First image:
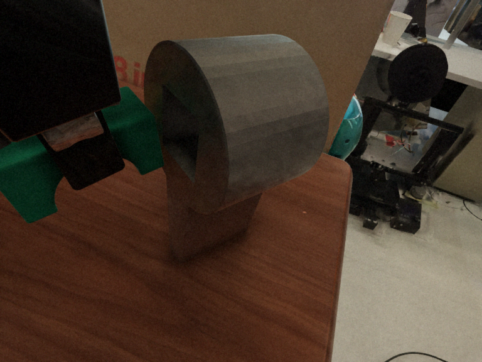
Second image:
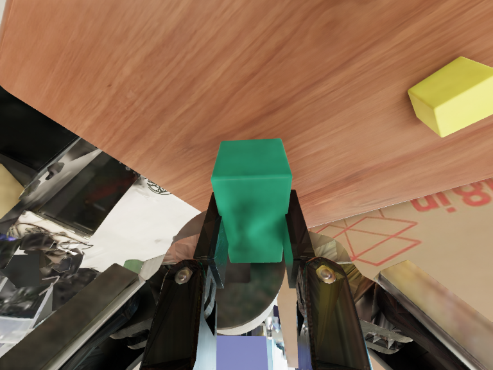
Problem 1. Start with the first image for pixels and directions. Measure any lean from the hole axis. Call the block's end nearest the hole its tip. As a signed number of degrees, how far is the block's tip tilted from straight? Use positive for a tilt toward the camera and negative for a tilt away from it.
+5°

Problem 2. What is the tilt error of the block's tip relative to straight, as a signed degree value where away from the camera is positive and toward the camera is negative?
-5°

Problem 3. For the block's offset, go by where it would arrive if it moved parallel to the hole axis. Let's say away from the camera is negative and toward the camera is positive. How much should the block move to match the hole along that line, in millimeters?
+18.6 mm

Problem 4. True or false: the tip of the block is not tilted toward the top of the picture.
False

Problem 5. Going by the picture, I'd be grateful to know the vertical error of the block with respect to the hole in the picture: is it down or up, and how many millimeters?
Up, 6.6 mm

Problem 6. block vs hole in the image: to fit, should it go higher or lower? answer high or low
low
